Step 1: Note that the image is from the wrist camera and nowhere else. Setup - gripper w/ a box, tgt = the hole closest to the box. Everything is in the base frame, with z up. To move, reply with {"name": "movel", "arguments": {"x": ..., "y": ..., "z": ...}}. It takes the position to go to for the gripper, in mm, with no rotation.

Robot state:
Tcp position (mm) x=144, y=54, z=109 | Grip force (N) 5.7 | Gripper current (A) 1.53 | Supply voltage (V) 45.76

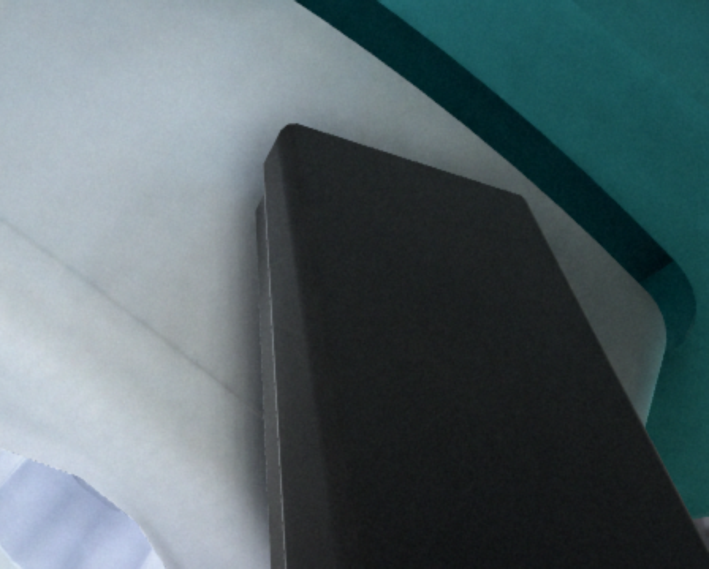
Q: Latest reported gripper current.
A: 1.53 A
